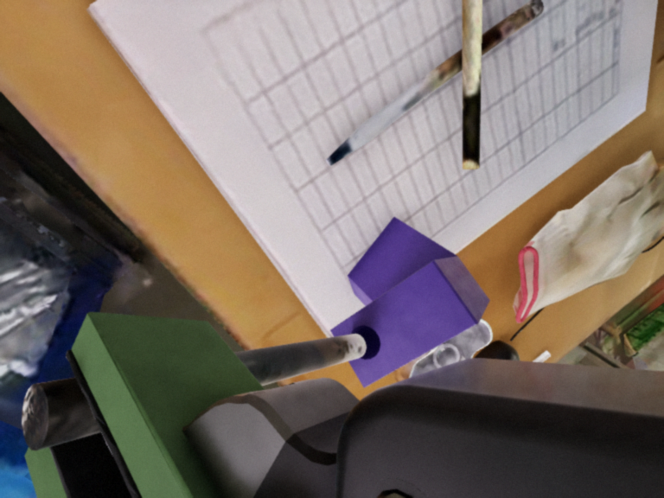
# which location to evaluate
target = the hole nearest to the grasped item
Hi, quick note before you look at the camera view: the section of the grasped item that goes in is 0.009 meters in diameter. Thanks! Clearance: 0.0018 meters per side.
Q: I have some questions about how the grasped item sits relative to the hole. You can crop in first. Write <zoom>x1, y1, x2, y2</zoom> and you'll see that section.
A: <zoom>310, 280, 410, 380</zoom>
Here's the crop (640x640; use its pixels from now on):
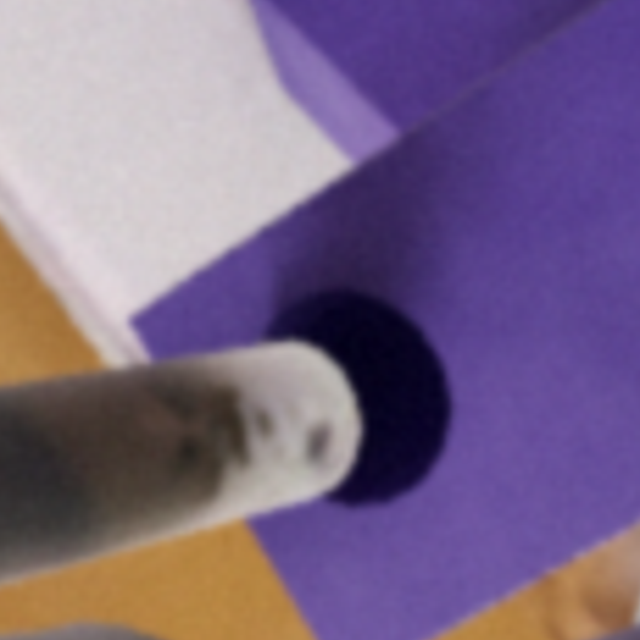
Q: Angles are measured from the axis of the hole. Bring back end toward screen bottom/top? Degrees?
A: Toward screen bottom, 7°
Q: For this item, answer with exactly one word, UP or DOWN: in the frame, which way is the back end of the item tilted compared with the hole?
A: UP
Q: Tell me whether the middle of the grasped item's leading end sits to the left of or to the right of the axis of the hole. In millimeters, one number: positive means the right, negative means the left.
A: -2
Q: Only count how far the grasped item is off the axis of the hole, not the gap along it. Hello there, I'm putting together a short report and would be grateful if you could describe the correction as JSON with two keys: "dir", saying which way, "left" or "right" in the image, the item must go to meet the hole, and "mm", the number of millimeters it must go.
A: {"dir": "right", "mm": 2}
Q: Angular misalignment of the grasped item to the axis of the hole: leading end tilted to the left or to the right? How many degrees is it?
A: right, 4°
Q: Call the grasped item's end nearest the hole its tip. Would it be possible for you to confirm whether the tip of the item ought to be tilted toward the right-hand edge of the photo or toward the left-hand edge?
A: It ought to be tilted toward the left-hand edge.
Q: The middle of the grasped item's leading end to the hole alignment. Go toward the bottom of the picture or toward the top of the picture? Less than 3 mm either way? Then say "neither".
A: neither
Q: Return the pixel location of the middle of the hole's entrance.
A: [347, 397]
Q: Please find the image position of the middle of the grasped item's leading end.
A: [292, 419]
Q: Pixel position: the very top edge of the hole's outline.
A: [347, 288]
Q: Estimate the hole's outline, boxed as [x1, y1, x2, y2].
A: [247, 288, 451, 506]
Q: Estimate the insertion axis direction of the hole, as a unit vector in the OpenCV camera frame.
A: [0.45, -0.01, 0.89]
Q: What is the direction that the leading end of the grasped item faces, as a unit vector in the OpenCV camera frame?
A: [0.51, 0.12, 0.85]
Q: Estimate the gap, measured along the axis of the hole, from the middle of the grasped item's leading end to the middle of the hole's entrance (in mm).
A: 3 mm
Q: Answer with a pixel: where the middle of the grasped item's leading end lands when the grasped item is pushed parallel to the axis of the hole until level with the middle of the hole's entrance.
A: [311, 407]
